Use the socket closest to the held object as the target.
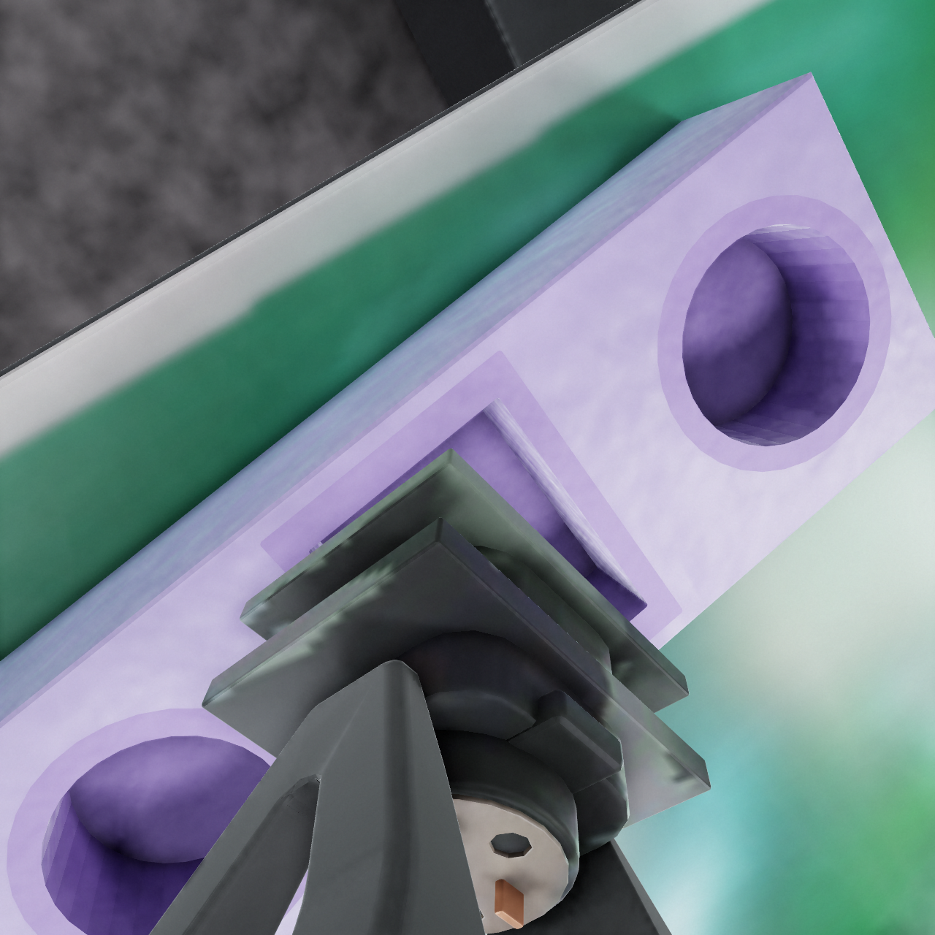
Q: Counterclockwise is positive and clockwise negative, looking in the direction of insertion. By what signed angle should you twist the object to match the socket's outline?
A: -8°
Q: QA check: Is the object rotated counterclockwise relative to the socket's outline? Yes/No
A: Yes
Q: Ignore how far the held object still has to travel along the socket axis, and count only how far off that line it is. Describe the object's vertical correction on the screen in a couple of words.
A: Move it down
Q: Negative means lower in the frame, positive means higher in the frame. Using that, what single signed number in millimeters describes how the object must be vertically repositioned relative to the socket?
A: -2.7 mm
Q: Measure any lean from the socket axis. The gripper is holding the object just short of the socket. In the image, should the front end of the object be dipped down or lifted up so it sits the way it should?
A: down
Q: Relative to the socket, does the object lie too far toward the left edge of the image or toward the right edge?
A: It lies too far toward the left edge.
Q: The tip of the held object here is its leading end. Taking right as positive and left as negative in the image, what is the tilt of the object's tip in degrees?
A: 19°
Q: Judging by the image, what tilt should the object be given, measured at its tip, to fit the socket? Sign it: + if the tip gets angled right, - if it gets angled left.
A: -19°
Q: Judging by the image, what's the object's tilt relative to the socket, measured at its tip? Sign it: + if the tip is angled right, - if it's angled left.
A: 19°
